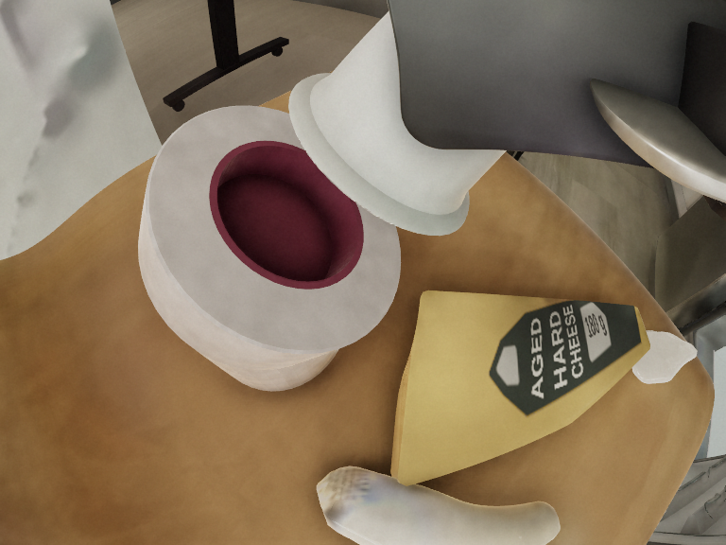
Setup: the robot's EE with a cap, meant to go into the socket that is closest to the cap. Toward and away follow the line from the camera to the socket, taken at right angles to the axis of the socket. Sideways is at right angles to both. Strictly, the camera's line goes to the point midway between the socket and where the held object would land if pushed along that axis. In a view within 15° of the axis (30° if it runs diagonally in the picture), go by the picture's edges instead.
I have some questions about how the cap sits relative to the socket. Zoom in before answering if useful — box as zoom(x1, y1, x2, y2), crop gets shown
zoom(190, 10, 580, 400)
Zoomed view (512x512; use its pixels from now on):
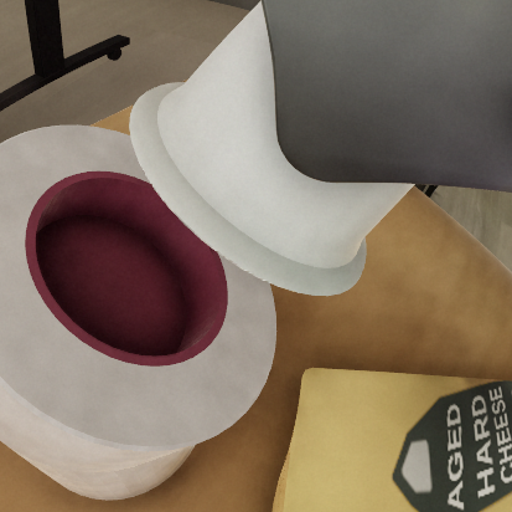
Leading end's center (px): [259, 177]
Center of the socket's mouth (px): [136, 258]
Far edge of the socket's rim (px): [182, 212]
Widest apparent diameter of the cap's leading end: 283 px
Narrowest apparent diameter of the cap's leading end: 138 px
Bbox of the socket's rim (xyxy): [35, 178, 220, 355]
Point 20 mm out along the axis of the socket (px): [193, 195]
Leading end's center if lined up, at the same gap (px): [244, 142]
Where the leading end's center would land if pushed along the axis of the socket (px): [143, 288]
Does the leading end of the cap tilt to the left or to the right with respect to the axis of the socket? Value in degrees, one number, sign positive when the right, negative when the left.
5
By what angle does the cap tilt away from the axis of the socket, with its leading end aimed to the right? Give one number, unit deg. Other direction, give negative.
5
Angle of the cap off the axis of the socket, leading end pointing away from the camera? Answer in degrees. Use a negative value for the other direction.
-1
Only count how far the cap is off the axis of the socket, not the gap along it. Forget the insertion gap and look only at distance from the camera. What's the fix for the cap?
Move it away from the camera.
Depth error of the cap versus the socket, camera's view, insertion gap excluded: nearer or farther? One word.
nearer
